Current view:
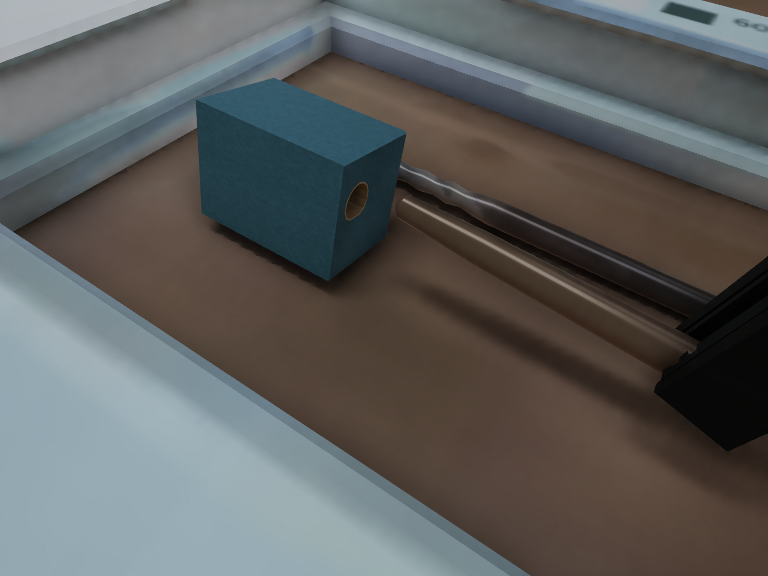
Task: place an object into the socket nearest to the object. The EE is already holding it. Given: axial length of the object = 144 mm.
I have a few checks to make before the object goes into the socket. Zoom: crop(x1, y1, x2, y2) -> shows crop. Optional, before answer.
crop(310, 50, 560, 300)
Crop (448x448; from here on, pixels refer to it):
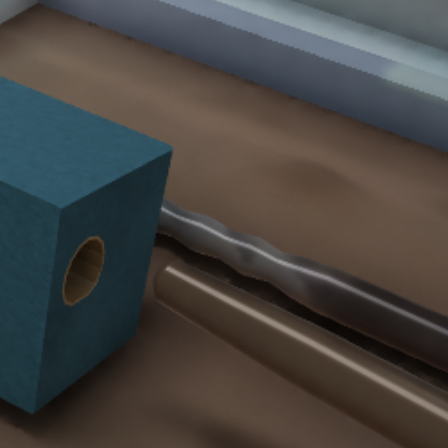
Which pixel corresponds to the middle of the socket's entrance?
(84, 271)
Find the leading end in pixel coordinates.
(157, 275)
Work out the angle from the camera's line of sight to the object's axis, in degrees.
71.7 degrees
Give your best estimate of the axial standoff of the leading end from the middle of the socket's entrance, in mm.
9.4 mm
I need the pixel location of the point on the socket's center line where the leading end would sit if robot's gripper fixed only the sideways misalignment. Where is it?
(146, 300)
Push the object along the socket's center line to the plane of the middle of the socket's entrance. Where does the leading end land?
(95, 246)
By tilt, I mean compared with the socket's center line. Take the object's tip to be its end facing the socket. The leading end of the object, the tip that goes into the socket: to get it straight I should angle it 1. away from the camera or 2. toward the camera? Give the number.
1
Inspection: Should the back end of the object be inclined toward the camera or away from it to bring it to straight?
The back end should be inclined 2.9° toward the camera.
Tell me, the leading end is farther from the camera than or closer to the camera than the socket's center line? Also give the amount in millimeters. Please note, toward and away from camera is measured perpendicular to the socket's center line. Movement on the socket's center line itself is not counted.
0.0 mm
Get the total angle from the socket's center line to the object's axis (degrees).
4.8 degrees
